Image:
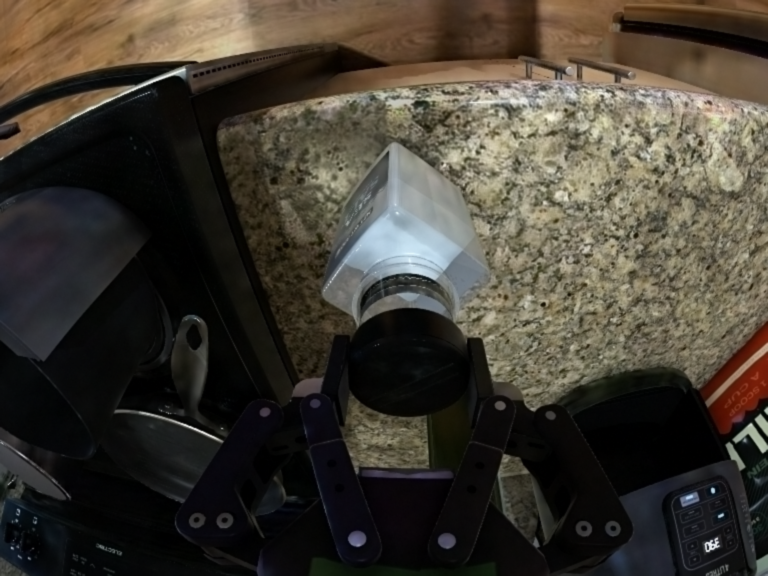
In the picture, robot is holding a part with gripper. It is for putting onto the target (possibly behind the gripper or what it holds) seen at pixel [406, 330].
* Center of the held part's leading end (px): (408, 351)
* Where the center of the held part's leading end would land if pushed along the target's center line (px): (408, 335)
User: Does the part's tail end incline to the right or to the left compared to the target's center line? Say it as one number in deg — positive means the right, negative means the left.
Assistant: -1
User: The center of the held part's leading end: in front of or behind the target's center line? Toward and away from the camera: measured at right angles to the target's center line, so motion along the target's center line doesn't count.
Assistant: Behind
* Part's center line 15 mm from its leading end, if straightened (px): (409, 375)
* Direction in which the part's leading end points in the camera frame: [0.04, -0.60, 0.80]
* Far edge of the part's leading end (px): (409, 387)
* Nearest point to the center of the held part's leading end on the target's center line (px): (407, 346)
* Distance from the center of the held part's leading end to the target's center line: 3.2 mm
